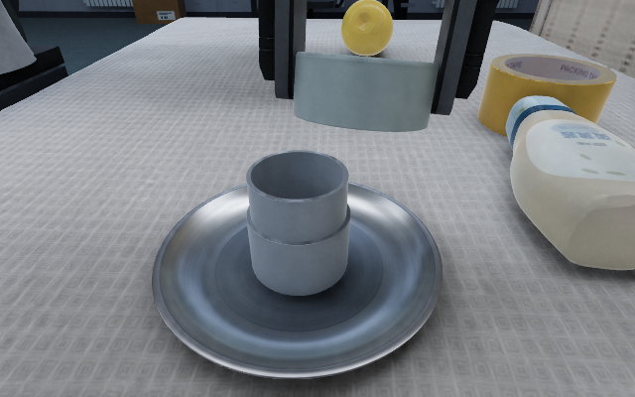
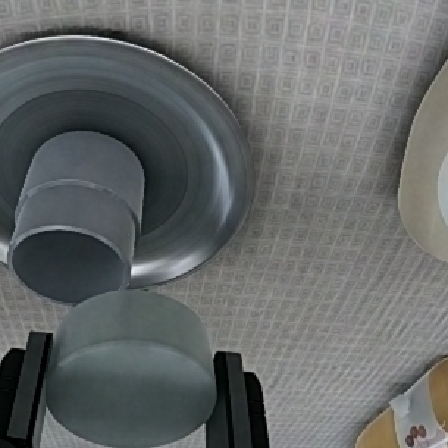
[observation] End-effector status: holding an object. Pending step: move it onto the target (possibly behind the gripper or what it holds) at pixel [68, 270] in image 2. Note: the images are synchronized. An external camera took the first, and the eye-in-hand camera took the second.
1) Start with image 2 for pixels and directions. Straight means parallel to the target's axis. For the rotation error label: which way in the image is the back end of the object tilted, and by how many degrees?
Right, 2°

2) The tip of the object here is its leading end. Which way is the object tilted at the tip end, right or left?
Left

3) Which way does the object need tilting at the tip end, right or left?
Right

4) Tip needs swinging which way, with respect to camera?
Toward the camera.

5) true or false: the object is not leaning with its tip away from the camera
false

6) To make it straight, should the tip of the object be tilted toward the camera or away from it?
The tip should be tilted 14° toward the camera.

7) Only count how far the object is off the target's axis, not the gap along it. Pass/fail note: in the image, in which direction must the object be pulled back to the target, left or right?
Left

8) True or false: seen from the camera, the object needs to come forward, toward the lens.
True

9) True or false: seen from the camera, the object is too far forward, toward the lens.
False

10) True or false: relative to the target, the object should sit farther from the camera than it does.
False
